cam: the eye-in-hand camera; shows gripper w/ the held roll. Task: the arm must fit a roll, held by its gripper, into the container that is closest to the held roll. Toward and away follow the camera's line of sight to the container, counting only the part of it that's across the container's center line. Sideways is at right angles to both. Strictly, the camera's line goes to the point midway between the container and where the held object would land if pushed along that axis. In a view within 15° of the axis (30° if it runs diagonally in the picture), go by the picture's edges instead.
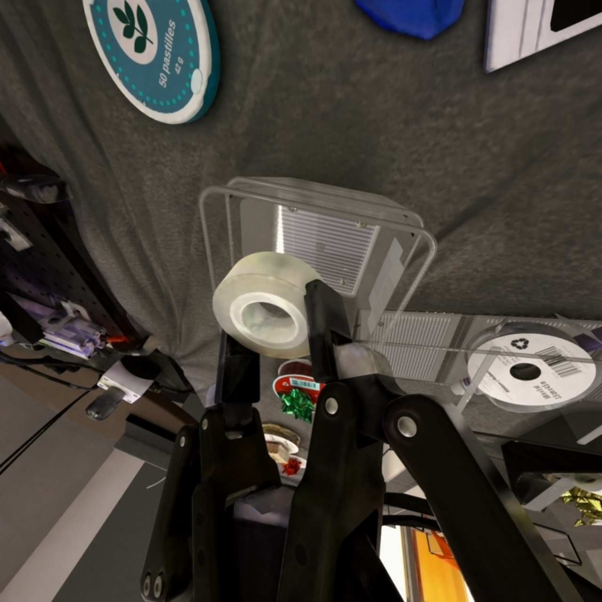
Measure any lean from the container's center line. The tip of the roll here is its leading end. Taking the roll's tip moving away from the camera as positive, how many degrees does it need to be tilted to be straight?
2°
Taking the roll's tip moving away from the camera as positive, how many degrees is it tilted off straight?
-2°
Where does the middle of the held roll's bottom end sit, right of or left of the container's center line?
Left
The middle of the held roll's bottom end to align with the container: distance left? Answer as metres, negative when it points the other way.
-0.011
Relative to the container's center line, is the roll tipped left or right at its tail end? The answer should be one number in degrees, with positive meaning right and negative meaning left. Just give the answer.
3
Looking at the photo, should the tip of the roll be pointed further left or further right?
It should be pointed further right.
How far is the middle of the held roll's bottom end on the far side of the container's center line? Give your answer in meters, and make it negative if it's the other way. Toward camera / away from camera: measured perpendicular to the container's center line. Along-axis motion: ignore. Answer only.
0.000
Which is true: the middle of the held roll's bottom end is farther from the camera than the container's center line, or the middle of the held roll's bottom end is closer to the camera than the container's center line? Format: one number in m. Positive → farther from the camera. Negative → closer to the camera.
0.000
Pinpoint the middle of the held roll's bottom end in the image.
[278, 297]
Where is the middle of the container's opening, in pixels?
[298, 304]
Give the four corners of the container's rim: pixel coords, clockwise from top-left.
[199, 187], [439, 238], [360, 377], [223, 339]
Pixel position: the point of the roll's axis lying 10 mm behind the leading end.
[273, 310]
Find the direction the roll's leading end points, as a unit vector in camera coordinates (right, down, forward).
[0.20, -0.64, 0.74]
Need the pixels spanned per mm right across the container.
1.9
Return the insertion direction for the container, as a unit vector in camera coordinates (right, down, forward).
[0.23, -0.60, 0.76]
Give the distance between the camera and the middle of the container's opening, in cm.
11.5 cm
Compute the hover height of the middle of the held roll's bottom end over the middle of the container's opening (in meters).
0.002
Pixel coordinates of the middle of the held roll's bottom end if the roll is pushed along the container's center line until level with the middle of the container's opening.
[280, 295]
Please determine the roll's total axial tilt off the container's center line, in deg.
3
